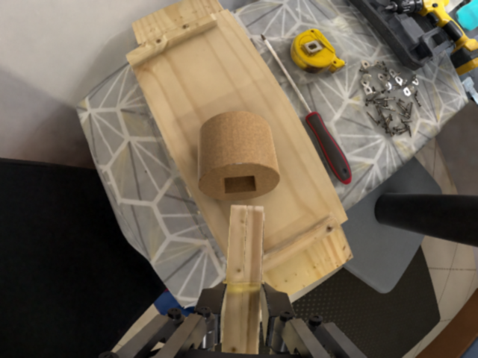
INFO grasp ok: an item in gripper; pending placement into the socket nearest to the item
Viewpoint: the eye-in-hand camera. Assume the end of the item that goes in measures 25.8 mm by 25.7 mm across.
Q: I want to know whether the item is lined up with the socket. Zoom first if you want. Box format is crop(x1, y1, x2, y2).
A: crop(140, 110, 360, 330)
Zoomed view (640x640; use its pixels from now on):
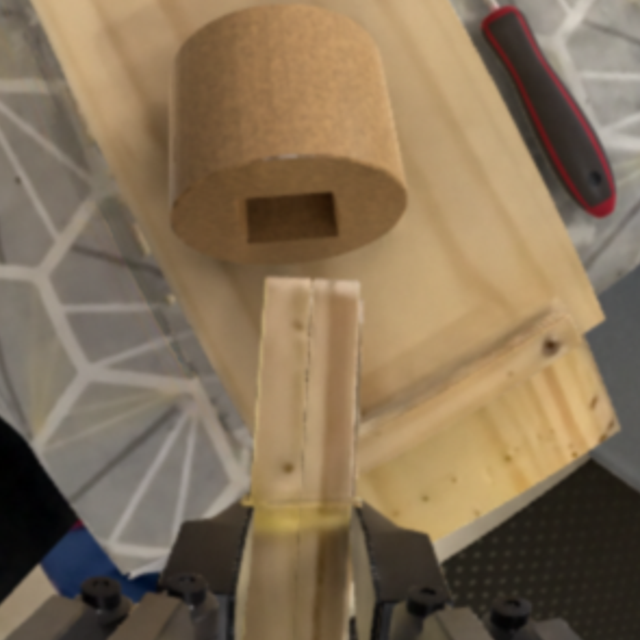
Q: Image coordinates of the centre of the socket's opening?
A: (289, 219)
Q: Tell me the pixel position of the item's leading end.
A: (315, 294)
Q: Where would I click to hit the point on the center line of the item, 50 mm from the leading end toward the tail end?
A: (305, 485)
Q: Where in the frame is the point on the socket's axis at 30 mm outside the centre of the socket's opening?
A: (300, 325)
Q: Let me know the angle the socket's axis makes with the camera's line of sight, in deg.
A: 64 degrees
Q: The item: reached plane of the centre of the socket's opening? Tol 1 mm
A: no
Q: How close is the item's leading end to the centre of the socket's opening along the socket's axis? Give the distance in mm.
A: 20 mm
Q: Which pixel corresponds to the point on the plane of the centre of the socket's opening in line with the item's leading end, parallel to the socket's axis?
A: (307, 226)
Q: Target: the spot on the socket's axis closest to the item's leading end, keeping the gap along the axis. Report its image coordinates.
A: (296, 289)
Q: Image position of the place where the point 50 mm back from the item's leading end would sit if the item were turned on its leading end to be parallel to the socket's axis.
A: (334, 484)
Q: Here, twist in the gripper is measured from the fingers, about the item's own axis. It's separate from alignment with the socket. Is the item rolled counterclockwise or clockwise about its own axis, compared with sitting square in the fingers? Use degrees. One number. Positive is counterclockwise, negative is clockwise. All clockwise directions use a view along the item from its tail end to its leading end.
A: 0
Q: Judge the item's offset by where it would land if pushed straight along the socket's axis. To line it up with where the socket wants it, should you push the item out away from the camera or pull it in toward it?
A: Pull in
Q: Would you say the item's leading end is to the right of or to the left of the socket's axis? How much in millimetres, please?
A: right, 5 mm
